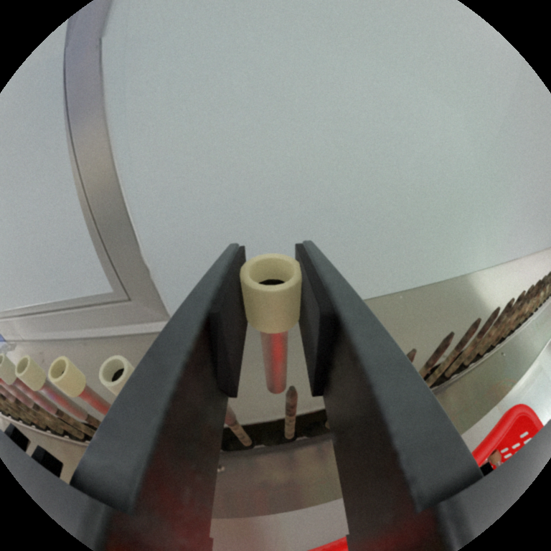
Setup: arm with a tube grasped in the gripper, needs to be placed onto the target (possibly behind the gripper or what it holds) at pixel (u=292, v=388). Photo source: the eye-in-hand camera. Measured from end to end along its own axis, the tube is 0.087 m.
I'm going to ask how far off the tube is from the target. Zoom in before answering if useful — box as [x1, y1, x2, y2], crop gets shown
[220, 330, 320, 430]
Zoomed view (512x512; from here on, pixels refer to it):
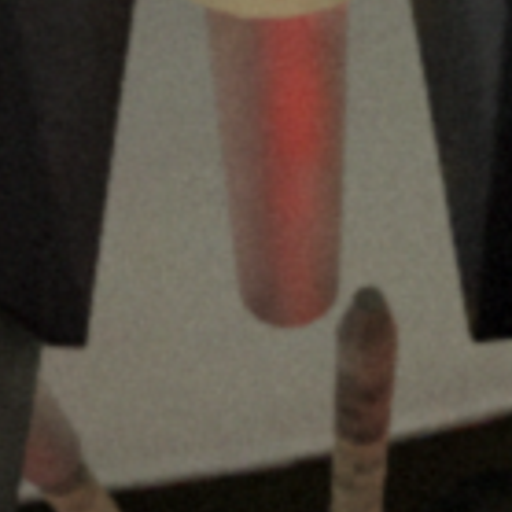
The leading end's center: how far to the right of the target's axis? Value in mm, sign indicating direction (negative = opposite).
-10
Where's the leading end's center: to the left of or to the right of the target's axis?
left
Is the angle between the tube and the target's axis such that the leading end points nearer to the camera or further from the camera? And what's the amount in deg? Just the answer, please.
0°
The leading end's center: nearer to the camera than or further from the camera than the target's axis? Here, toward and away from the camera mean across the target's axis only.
nearer
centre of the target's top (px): [368, 299]
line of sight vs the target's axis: 25°
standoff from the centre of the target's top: 13 mm
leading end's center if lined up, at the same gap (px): [370, 256]
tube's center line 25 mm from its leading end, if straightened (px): [280, 181]
